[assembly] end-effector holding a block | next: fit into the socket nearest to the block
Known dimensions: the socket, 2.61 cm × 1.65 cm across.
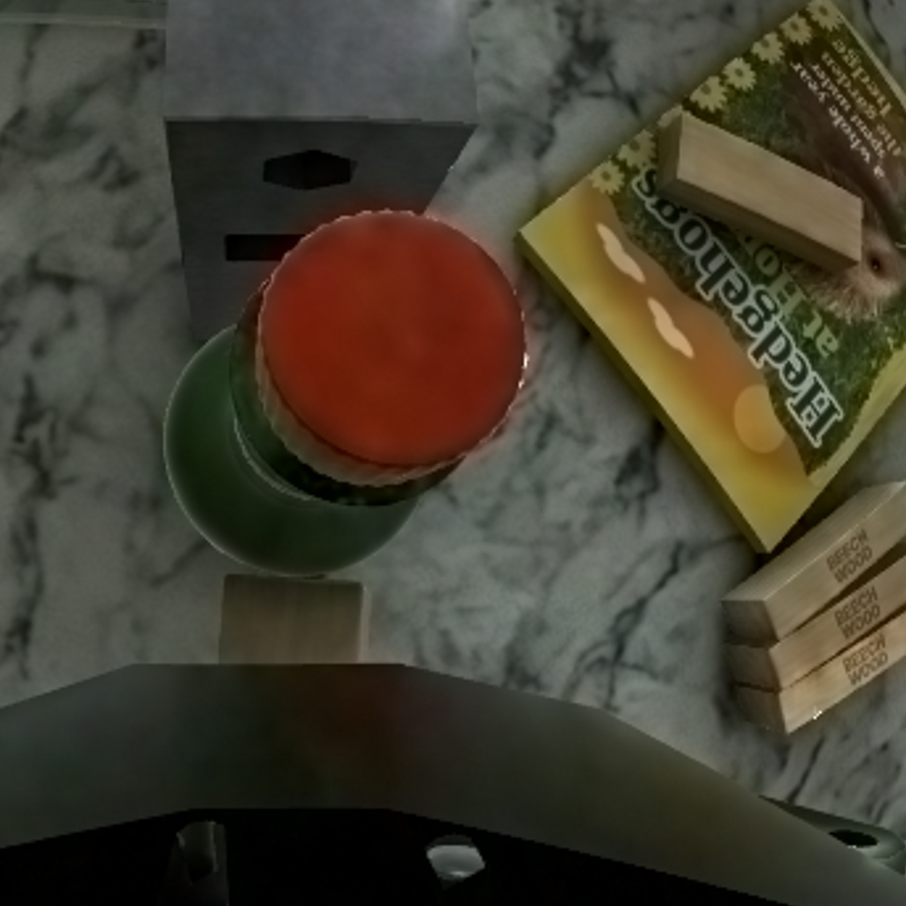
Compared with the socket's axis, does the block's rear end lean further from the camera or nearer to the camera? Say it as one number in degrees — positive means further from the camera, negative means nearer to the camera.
-10
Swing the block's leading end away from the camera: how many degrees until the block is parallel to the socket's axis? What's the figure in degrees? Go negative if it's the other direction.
-10
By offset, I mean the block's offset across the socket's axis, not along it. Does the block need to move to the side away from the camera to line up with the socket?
Yes
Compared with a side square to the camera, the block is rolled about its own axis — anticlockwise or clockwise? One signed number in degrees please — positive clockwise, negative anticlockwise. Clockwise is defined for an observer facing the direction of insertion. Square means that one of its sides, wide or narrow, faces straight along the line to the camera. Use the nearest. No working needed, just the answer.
-10
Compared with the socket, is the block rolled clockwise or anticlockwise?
Anticlockwise
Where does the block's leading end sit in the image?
(300, 582)
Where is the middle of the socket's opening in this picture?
(290, 248)
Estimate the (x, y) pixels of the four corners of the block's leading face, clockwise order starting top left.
(223, 572), (364, 580), (371, 592), (243, 585)
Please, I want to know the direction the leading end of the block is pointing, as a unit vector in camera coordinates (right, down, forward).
[0.08, -0.98, 0.21]
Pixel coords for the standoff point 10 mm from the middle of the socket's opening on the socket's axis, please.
(291, 296)
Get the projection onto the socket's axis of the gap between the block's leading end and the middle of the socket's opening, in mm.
65.3
